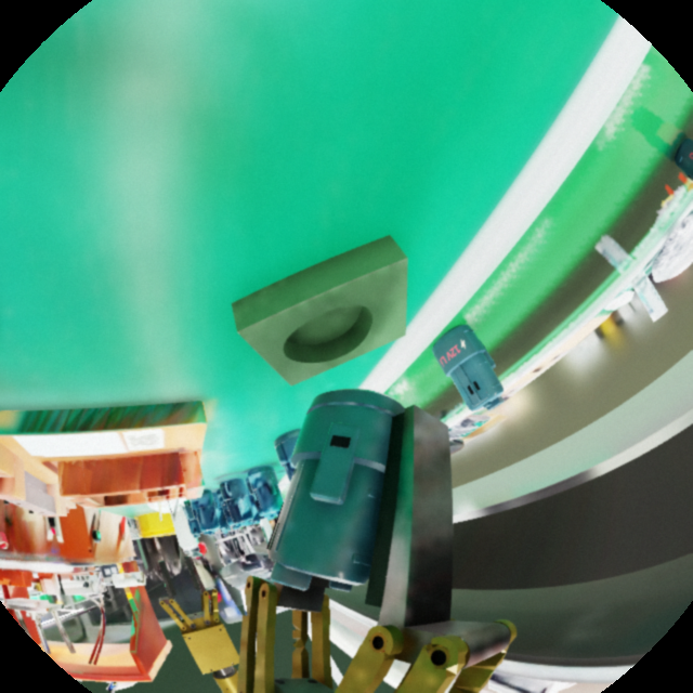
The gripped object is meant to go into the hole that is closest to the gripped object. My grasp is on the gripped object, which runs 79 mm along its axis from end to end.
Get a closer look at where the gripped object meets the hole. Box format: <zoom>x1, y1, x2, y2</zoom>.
<zoom>180, 200, 590, 610</zoom>
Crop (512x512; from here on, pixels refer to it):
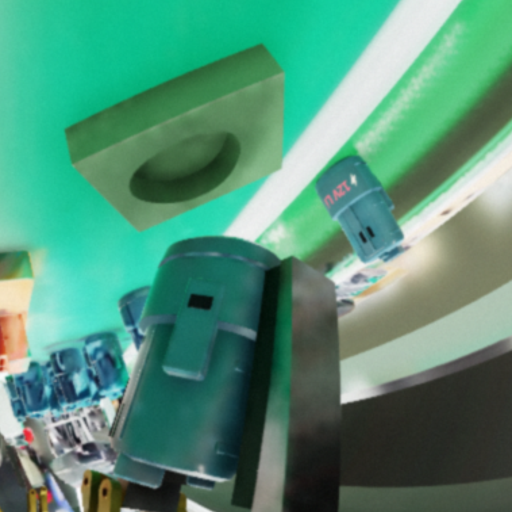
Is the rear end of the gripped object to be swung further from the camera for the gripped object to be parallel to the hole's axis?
yes
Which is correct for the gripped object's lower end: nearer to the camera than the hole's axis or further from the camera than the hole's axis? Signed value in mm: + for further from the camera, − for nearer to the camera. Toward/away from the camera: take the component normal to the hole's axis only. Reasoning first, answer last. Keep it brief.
Leading end at [227, 266], hole at [188, 172]
Gap along the axis ≈ 40.6 mm
Pushed straight in, it lands at [187, 176]
Its miss has a component of 3.3 px further from the camera
Scale that way ≈ 1.23 px/mm
Offset = 3.3 / 1.23 = 2.7 mm
Answer: +2.7
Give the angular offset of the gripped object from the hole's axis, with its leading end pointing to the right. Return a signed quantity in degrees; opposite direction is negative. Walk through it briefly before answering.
Leading end at [227, 266]
50 mm back along its center line: [192, 399]
If it were straight, that would be at [284, 393]
The difference has a component of 81.0 px to the left
At about 3.15 px/mm, that's 81.0 / 3.15 = 25.7 mm
Its rear end leans asin(25.7 / 50) = 31° that way, so its leading end points to the right
Answer: +31
